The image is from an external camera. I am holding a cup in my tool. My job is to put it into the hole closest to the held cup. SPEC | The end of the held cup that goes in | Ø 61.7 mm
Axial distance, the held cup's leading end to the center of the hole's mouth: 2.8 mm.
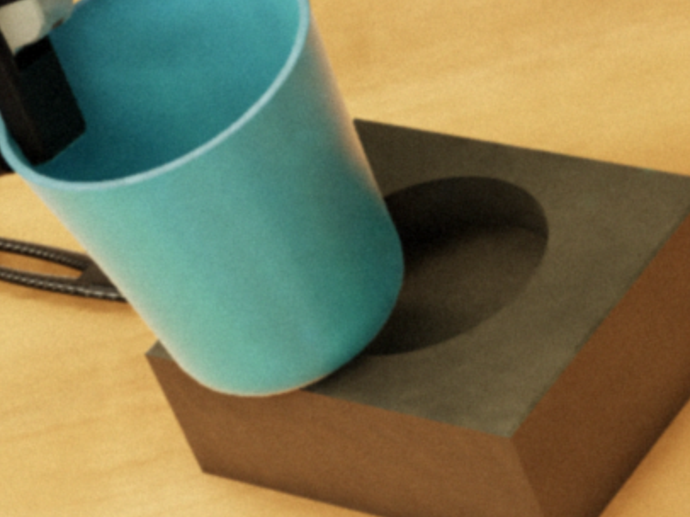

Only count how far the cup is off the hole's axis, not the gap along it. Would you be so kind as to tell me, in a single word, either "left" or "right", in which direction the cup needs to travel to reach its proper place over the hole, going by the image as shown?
right
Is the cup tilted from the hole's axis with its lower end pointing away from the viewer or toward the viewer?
Away
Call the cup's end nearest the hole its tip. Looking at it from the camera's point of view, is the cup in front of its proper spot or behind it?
front
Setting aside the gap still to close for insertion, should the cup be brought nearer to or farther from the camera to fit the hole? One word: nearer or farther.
farther
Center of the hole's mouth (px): (420, 264)
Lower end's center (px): (297, 314)
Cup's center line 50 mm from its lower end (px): (210, 167)
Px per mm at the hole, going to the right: 4.2
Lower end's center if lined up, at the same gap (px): (417, 255)
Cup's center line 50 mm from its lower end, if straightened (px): (223, 154)
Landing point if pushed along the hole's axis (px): (301, 322)
